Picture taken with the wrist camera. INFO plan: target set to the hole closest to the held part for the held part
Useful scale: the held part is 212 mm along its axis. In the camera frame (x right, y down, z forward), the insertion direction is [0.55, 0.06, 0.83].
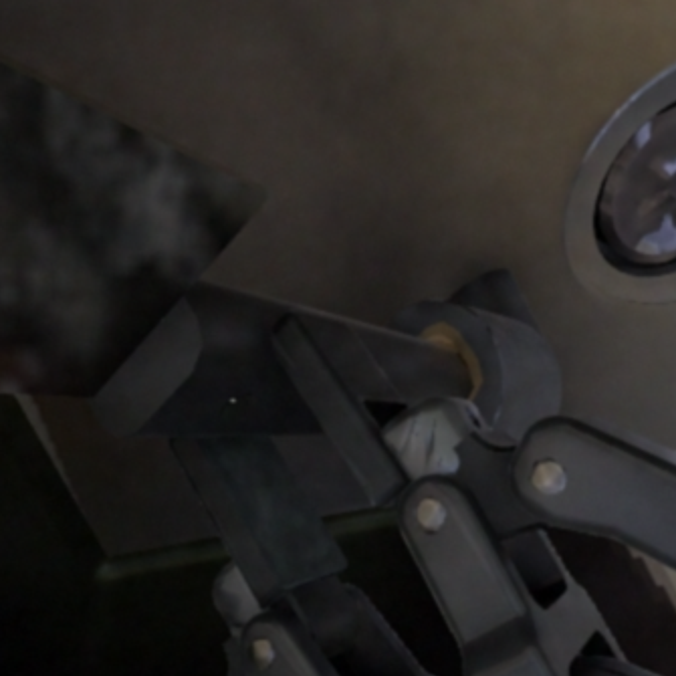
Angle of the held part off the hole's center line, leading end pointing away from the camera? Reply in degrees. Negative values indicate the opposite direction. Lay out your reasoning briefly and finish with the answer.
If it were straight, the held part would be seen about 34° from end-on
It's seen about 24° from end-on
Its tail end leans 34 - 24 = 10° towards the camera, so its leading end points away from the camera
Answer: 10

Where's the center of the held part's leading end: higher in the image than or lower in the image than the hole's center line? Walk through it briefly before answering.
Leading end at [432, 389], hole at [428, 382]
Gap along the axis ≈ 3.8 mm
Pushed straight in, it lands at [439, 389]
Its miss has a component of 5.8 px down in the image
Scale that way ≈ 3.16 px/mm
Offset = 5.8 / 3.16 = 1.8 mm
Answer: Lower

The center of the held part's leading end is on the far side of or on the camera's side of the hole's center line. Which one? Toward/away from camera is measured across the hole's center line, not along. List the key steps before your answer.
Leading end at [432, 389], hole at [428, 382]
Gap along the axis ≈ 3.8 mm
Pushed straight in, it lands at [439, 389]
Its miss has a component of 11.2 px towards the camera
Scale that way ≈ 2.64 px/mm
Offset = 11.2 / 2.64 = 4.2 mm
Answer: Camera's side
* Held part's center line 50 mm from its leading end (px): [349, 380]
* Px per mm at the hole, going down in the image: 3.1
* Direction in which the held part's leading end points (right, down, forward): [0.41, 0.06, 0.91]
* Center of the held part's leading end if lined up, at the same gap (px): [421, 382]
